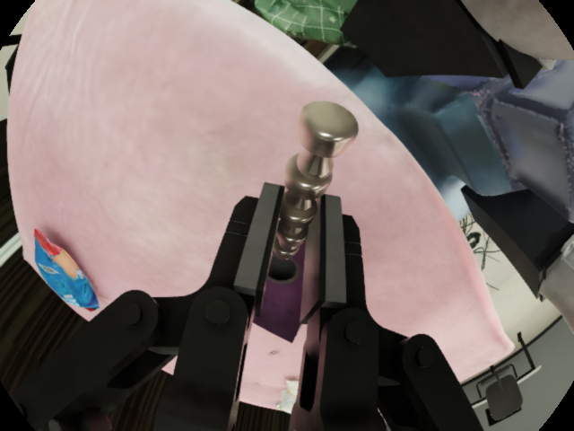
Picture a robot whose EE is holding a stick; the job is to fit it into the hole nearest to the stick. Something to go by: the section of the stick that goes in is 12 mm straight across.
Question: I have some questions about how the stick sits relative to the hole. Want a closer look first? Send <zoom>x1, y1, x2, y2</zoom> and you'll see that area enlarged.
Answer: <zoom>200, 160, 350, 310</zoom>
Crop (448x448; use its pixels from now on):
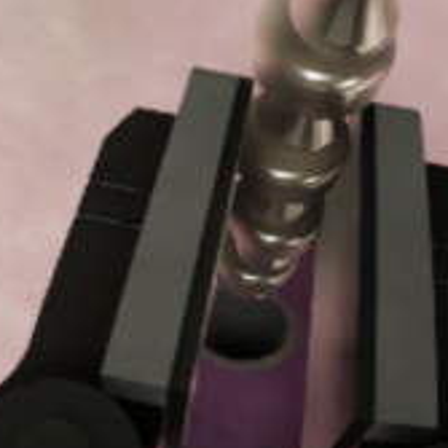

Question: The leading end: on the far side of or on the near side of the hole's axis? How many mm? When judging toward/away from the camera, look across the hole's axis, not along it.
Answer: 0.2 mm to the far side

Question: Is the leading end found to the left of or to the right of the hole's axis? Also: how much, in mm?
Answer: 0.1 mm left

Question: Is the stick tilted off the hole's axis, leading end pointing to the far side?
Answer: Yes

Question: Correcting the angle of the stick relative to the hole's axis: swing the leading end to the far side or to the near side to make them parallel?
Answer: Near side

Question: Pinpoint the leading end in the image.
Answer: [248, 278]

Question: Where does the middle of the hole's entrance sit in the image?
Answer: [239, 322]

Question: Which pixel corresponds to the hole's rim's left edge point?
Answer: [190, 311]

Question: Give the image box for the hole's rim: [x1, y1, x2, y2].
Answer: [189, 287, 289, 360]

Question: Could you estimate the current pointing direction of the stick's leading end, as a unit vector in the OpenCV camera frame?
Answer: [-0.11, 0.44, 0.89]

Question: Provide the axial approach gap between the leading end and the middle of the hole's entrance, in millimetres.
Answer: 10.3

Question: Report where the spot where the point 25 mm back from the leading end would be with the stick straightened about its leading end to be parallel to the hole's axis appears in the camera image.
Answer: [277, 150]

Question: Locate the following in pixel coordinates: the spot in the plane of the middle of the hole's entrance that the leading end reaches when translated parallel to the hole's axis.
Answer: [239, 321]
